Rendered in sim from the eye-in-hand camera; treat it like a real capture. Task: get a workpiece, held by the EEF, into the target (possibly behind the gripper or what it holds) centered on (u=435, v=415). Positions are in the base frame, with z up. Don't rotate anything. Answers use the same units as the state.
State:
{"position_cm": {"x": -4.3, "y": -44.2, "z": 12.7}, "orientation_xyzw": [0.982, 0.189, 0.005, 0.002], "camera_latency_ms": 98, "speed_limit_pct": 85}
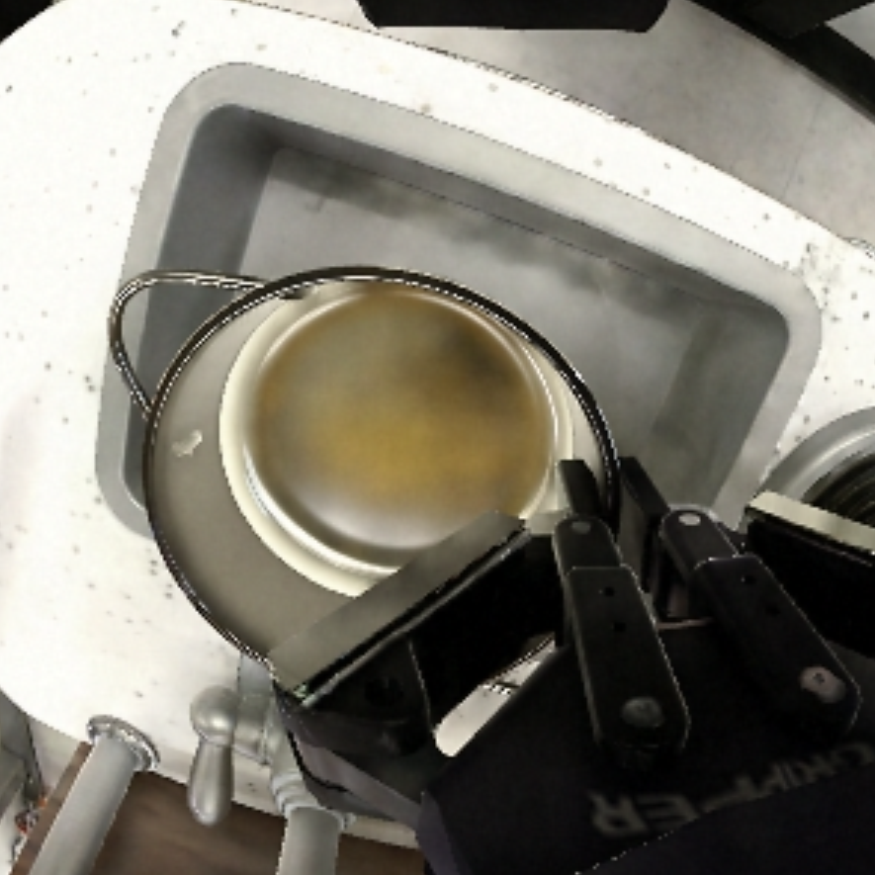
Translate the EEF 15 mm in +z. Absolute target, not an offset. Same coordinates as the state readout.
{"x": -4.3, "y": -44.2, "z": 14.2}

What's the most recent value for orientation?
[0.982, 0.189, 0.005, 0.002]
